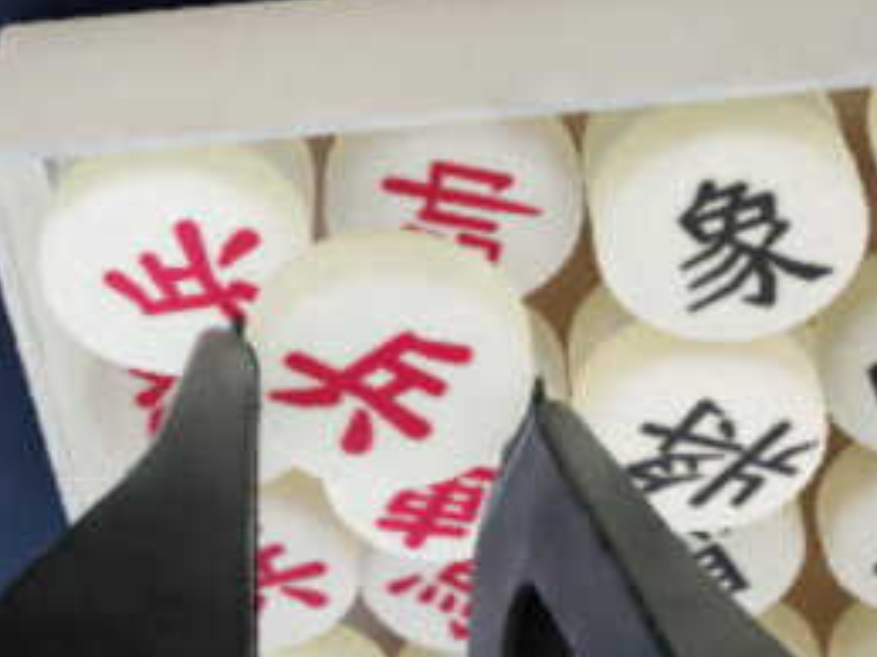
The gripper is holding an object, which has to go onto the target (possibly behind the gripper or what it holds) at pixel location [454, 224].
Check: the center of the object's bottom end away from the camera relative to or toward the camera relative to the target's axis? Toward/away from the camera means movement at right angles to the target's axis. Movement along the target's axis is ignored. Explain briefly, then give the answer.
Leading end at (387, 328), target at (454, 224)
Gap along the axis ≈ 18.4 mm
Pushed straight on, it lands at (388, 205)
Its miss has a component of 19.2 px toward the camera
Scale that way ≈ 7.7 px/mm
Offset = 19.2 / 7.7 = 2.5 mm
Answer: toward
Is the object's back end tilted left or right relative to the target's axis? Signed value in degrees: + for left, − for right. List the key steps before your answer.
Leading end at (387, 328)
10 mm back along its center line: (388, 403)
If it were straight, that would be at (386, 403)
The difference has a component of 1.3 px right
At about 11.13 px/mm, that's 1.3 / 11.13 = 0.1 mm
Its back end leans asin(0.1 / 10) = 1° that way, so its leading end points left
Answer: -1
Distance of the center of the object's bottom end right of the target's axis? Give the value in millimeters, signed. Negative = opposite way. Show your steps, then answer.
Leading end at (387, 328), target at (454, 224)
Gap along the axis ≈ 18.4 mm
Pushed straight on, it lands at (388, 205)
Its miss has a component of 66.0 px left
Scale that way ≈ 9.88 px/mm
Offset = 66.0 / 9.88 = 6.7 mm
Answer: -6.7
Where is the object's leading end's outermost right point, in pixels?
(527, 325)
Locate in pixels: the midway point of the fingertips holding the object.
(369, 412)
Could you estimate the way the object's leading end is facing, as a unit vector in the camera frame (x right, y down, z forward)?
[-0.01, -0.58, 0.81]
